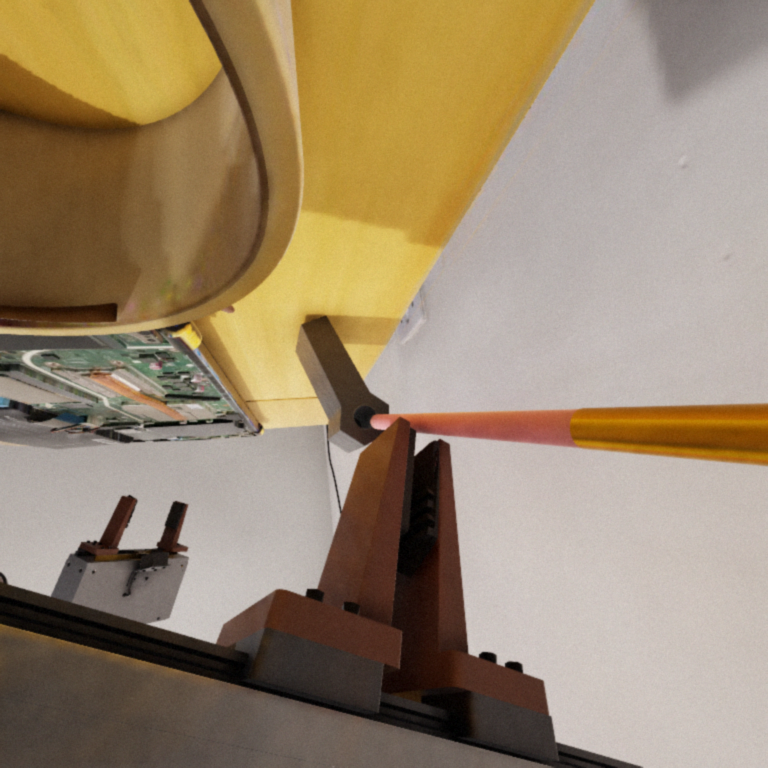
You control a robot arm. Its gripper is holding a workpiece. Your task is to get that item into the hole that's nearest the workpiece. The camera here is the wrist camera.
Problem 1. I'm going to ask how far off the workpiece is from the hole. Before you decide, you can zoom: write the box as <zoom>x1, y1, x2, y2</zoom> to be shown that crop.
<zoom>300, 370, 400, 470</zoom>
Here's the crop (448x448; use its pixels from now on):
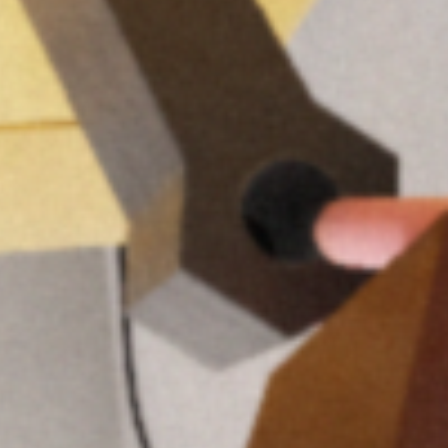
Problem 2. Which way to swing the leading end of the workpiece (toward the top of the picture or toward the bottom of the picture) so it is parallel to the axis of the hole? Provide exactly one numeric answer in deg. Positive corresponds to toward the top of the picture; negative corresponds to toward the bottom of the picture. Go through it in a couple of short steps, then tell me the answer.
Leading end at [337, 231]
10 mm back along its center line: [372, 232]
If it were straight, that would be at [365, 214]
The difference has a component of 17.5 px toward the bottom of the picture
At about 9.94 px/mm, that's 17.5 / 9.94 = 1.8 mm
Its rear end leans asin(1.8 / 10) = 10° that way, so its leading end points toward the top of the picture
So: -10
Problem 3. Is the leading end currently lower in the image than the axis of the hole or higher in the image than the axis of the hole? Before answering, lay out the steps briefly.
Leading end at [337, 231], hole at [293, 210]
Gap along the axis ≈ 5.7 mm
Pushed straight in, it lands at [323, 240]
Its miss has a component of 28.2 px toward the bottom of the picture
Scale that way ≈ 9.13 px/mm
Offset = 28.2 / 9.13 = 3.1 mm
So: lower
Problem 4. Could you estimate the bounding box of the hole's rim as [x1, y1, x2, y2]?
[242, 159, 344, 263]
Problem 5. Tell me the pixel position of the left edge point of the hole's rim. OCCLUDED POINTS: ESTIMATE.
[241, 207]
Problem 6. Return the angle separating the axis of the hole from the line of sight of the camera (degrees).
18°
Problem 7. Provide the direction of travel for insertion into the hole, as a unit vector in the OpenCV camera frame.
[-0.30, 0.26, 0.92]
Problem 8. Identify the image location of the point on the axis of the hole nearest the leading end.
[307, 200]
